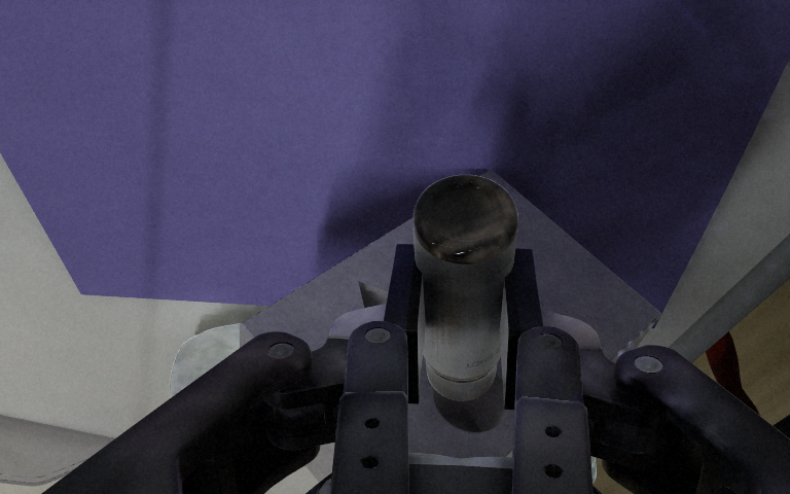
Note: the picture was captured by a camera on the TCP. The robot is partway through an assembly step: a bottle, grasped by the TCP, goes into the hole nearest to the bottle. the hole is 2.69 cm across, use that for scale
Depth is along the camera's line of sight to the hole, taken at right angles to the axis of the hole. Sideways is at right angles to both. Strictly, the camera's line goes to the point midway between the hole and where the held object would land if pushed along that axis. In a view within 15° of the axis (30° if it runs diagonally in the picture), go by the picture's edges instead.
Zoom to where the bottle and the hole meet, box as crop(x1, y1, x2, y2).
crop(250, 94, 650, 494)
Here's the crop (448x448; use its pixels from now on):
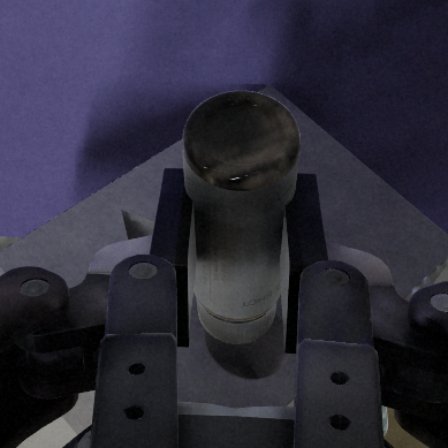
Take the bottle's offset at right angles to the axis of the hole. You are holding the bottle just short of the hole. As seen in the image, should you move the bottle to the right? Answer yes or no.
Yes
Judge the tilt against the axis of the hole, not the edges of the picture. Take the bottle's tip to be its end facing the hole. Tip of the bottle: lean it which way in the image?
Left
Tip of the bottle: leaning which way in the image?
Right
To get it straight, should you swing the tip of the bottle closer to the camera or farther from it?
closer
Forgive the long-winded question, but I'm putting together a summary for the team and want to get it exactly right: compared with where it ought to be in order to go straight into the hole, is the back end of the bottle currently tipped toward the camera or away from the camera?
Toward
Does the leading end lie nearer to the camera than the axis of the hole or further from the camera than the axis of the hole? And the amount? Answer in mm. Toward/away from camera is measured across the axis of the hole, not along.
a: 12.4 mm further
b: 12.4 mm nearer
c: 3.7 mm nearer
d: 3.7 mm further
b
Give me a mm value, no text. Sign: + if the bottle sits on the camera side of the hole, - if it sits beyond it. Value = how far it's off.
12.4
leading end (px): [236, 309]
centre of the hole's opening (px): [247, 338]
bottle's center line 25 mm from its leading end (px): [237, 263]
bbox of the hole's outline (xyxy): [204, 299, 290, 379]
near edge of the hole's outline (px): [231, 373]
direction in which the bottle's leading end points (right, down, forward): [0.06, 0.59, 0.81]
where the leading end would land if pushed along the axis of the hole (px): [213, 361]
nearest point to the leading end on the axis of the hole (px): [273, 285]
